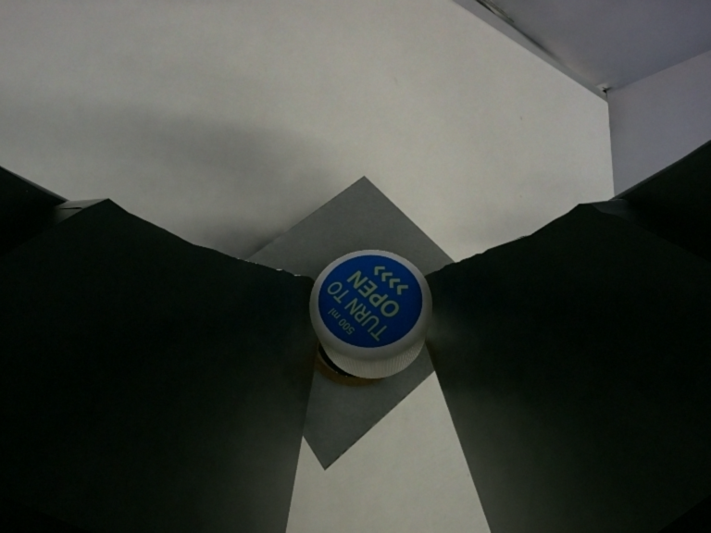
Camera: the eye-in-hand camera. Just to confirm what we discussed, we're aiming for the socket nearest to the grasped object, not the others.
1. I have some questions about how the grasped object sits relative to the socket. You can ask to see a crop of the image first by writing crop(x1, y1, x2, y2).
crop(250, 190, 510, 450)
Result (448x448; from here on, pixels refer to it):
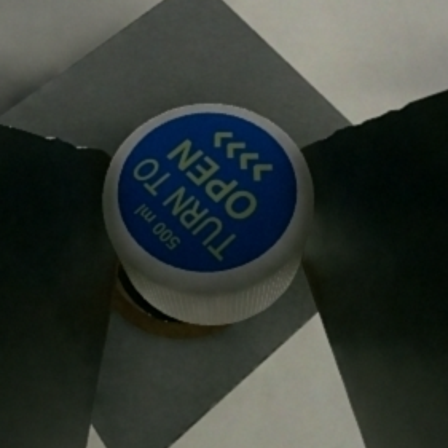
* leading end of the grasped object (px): (209, 230)
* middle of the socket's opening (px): (181, 238)
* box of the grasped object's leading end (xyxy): [119, 152, 303, 325]
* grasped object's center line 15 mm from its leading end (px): (206, 187)

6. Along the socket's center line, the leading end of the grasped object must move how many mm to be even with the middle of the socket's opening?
Can't tell exactly from nearly end-on: about 15 to 27 mm. A look from the side would help.
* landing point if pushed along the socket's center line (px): (213, 251)

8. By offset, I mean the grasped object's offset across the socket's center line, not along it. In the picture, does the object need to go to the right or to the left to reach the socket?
It needs to go to the left.

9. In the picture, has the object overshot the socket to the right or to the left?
It has overshot to the right.

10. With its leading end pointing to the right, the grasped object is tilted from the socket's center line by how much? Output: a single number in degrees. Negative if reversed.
0

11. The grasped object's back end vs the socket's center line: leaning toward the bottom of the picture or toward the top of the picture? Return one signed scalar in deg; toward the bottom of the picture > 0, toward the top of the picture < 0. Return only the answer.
-13

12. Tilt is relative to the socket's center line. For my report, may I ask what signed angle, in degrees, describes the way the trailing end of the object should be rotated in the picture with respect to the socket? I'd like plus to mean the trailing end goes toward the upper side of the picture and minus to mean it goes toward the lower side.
-13°
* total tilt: 13 degrees
